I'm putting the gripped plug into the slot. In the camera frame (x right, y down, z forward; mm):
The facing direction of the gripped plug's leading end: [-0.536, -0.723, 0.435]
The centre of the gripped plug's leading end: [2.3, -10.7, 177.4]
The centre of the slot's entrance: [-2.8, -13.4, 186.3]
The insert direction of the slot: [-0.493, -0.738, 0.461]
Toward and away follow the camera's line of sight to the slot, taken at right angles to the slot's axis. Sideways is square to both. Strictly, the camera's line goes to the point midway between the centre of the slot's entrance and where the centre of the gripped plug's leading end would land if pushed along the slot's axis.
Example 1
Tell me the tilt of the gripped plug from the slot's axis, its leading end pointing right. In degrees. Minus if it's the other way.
-2
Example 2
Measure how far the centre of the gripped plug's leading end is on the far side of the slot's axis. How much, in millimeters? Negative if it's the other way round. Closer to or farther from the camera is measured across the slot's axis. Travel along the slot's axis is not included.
-5
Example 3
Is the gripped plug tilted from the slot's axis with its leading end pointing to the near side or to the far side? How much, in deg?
2° to the near side
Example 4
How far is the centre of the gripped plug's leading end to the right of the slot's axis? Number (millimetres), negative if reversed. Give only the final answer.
3
